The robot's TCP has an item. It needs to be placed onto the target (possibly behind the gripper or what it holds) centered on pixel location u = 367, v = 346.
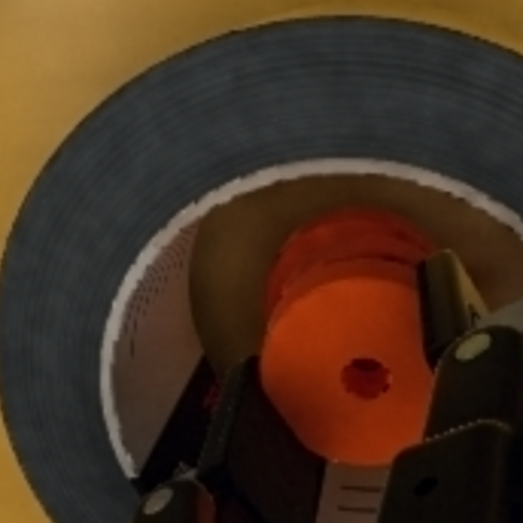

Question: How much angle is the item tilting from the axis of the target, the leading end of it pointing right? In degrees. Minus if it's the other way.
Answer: -3
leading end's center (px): (366, 351)
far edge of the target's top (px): (355, 431)
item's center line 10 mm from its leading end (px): (366, 378)
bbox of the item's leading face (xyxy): [266, 257, 468, 437]
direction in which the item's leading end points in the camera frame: [-0.08, -0.30, 0.95]
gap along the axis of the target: 3 mm
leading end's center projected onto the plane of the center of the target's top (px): (367, 345)
